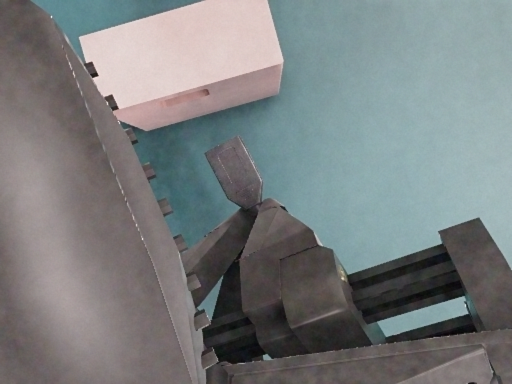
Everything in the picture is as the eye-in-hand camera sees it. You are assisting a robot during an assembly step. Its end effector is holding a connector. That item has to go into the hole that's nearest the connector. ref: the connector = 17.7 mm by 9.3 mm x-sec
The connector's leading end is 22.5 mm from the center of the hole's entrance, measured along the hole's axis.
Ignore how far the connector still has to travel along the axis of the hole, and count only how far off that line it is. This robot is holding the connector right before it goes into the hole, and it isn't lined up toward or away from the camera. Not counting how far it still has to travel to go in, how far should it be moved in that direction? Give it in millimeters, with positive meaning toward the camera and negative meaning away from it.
+3.5 mm
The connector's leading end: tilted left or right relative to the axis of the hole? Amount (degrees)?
left, 12°
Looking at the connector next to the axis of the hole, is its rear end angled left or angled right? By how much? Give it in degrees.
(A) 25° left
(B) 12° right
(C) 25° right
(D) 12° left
B
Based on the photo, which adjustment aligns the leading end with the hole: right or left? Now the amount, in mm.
left, 10.6 mm
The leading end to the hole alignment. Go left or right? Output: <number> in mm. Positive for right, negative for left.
-10.6
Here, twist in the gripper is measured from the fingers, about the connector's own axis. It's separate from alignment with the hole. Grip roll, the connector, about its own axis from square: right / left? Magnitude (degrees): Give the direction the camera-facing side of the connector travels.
right, 15°
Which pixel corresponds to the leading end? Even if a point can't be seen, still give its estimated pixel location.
(222, 143)
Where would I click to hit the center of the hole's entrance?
(184, 98)
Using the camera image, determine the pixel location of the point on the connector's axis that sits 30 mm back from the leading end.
(253, 204)
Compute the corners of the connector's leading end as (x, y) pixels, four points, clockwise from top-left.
(203, 152), (239, 133), (240, 135), (205, 153)
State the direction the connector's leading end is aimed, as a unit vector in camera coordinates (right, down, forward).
[-0.46, -0.89, -0.04]
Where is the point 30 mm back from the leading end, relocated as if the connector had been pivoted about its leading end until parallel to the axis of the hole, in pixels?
(240, 209)
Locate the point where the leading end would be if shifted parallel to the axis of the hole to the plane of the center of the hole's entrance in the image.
(208, 94)
